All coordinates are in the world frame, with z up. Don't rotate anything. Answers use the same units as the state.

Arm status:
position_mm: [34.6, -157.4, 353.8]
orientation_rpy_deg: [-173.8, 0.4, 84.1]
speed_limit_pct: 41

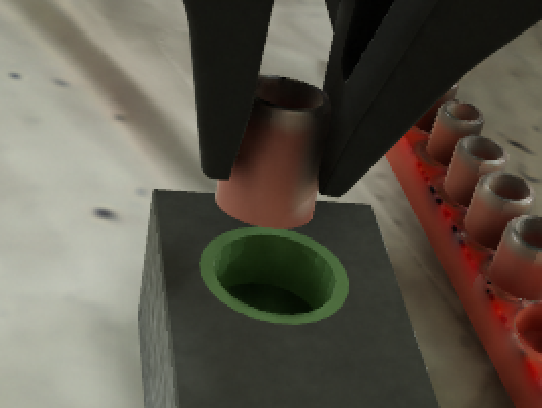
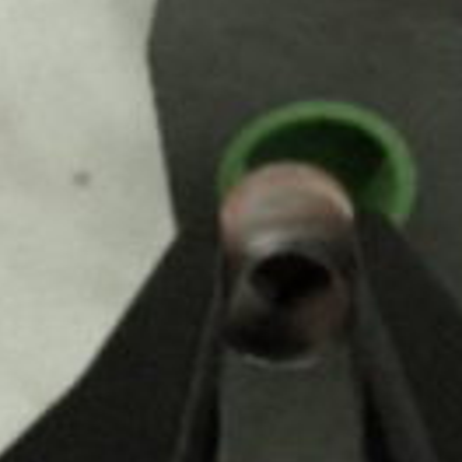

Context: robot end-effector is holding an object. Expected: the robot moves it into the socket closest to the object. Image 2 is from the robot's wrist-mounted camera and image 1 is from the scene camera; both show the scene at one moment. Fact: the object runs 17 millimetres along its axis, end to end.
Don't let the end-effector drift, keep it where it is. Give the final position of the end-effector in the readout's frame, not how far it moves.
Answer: [34.6, -157.4, 353.8]
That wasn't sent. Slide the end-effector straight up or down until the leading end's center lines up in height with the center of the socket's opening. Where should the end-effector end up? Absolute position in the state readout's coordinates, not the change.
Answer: [34.6, -157.4, 343.5]
